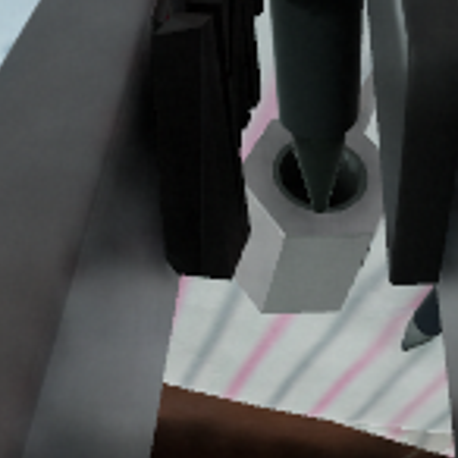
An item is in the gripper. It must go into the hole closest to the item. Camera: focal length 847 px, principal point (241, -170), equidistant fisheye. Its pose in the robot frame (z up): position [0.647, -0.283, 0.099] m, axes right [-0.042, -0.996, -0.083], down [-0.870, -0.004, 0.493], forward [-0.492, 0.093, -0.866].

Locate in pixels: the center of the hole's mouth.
(320, 173)
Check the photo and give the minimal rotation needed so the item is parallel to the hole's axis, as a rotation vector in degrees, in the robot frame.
[-1, -8, -11]
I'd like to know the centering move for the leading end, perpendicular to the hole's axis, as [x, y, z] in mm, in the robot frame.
[0.0, -0.3, -7.2]
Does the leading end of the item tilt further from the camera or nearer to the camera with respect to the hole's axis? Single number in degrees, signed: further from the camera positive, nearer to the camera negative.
-5.4
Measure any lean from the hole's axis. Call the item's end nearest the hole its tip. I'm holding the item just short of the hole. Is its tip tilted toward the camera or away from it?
Toward the camera.
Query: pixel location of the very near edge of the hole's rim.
(310, 205)
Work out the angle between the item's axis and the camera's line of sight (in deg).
42.9
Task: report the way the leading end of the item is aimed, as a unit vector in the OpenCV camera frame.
[0.06, 0.93, 0.36]
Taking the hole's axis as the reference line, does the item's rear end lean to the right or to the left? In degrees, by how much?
12.4° left
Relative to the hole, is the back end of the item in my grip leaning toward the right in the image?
No
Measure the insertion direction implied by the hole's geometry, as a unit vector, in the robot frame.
[-0.99, 0.16, 0.00]
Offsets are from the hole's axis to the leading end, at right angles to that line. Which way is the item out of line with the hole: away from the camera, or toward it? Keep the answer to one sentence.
It is out of line toward the camera.
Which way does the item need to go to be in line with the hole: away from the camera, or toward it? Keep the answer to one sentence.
It needs to go away from the camera.
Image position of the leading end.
(320, 207)
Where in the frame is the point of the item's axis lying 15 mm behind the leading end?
(318, 120)
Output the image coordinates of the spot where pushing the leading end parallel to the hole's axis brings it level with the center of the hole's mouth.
(317, 216)
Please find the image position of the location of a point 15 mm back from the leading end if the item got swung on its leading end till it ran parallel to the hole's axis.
(343, 134)
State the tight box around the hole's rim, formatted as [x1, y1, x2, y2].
[279, 142, 361, 206]
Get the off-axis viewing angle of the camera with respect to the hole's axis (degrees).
38.3
